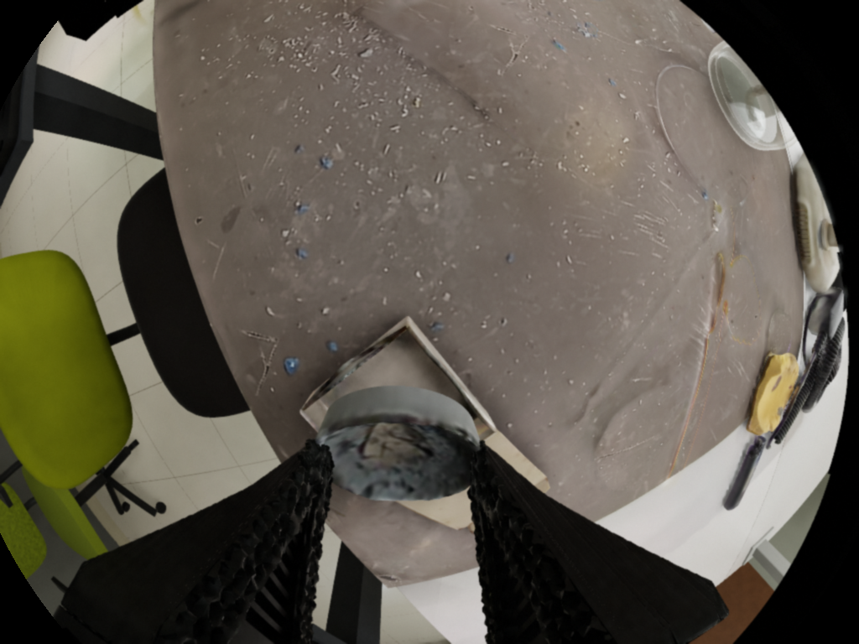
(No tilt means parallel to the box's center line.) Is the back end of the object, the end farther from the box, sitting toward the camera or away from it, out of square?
Away from it
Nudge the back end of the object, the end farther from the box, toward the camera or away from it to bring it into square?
Toward the camera
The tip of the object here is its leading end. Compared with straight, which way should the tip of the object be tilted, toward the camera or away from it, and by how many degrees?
Away from the camera, 22°
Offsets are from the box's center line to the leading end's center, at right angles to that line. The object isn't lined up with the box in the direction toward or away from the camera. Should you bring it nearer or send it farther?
Farther
